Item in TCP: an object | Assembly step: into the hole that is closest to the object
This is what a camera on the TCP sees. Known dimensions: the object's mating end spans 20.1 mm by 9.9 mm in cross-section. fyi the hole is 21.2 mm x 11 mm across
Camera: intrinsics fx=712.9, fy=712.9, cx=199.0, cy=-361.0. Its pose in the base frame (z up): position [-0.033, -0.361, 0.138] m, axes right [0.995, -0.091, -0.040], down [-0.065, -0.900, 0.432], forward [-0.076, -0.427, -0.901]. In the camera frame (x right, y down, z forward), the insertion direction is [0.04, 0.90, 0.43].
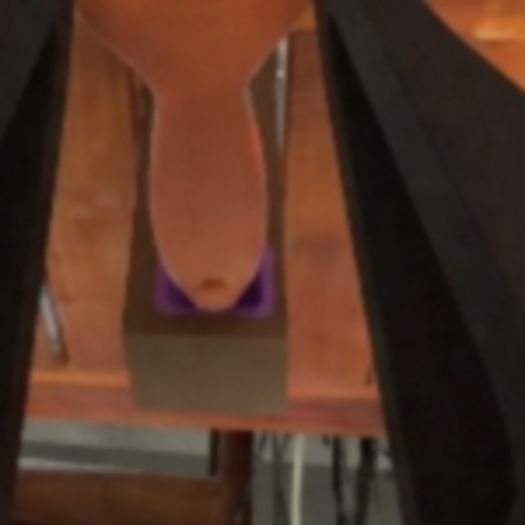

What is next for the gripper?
Tilt the object's rear end 4° to the far side, pivoting on its leading end. Turn it 4° clockwise, as seen from its rear end. Shift the object 3.1 mm to the far side. Then guide it straight in.
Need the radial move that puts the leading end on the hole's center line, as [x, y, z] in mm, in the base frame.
[-0.2, 0.0, -3.1]
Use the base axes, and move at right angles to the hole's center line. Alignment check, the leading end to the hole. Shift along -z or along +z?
-z
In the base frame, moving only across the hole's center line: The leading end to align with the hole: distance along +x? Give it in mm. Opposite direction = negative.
-0.2
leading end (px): [215, 289]
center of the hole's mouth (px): [214, 276]
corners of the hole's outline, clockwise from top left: [169, 245], [260, 248], [262, 309], [165, 305]
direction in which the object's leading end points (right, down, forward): [0.04, 0.87, 0.49]
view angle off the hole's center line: 23°
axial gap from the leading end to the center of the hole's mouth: 1.6 mm
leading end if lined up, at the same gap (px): [214, 272]
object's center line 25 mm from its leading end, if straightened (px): [211, 228]
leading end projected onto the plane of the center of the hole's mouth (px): [215, 293]
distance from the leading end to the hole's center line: 3.1 mm
